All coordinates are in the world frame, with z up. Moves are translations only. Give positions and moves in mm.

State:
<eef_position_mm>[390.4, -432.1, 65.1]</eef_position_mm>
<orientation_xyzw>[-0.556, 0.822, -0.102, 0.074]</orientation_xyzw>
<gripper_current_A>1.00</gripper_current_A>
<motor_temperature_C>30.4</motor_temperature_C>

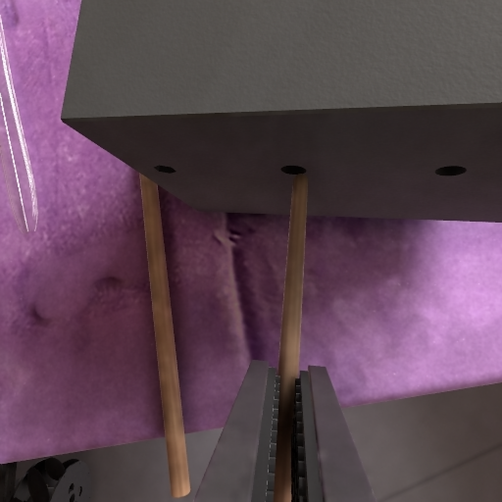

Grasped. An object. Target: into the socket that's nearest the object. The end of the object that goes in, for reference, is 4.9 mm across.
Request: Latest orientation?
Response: [-0.556, 0.822, -0.102, 0.074]
